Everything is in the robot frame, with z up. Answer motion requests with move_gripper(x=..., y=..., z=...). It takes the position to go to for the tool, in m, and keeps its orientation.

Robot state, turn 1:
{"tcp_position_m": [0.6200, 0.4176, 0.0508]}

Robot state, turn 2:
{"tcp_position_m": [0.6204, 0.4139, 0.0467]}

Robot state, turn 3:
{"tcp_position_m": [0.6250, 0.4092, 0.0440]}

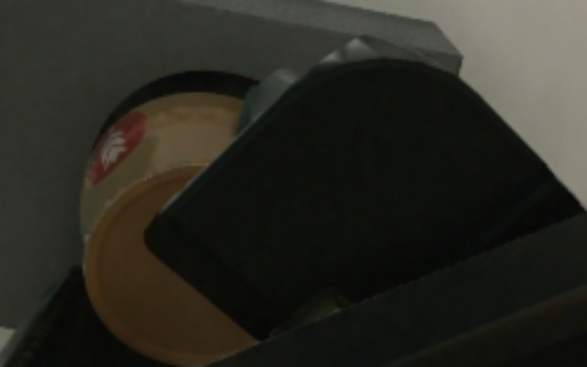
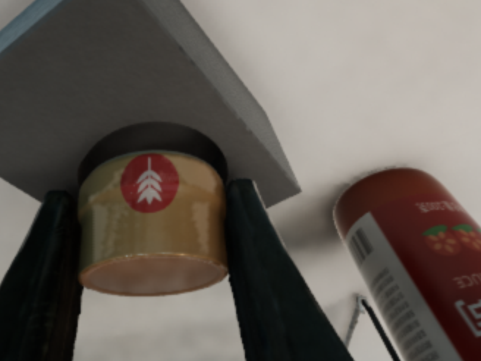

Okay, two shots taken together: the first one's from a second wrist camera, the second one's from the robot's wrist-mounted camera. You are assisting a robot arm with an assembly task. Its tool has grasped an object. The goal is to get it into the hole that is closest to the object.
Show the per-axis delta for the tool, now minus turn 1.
[0.0050, -0.0084, -0.0068]

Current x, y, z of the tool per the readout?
[0.6250, 0.4092, 0.0440]
